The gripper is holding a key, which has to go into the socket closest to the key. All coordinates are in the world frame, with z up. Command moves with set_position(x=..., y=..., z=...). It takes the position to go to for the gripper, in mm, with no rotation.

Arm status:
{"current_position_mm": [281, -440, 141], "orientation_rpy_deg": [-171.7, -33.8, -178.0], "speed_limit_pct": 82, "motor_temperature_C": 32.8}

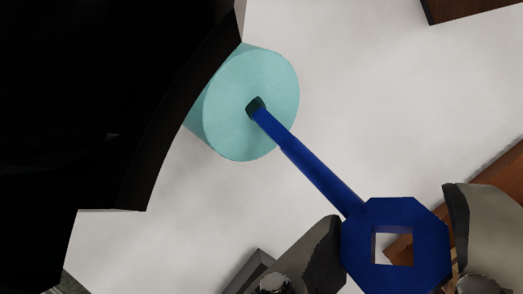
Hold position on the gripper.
set_position(x=281, y=-440, z=141)
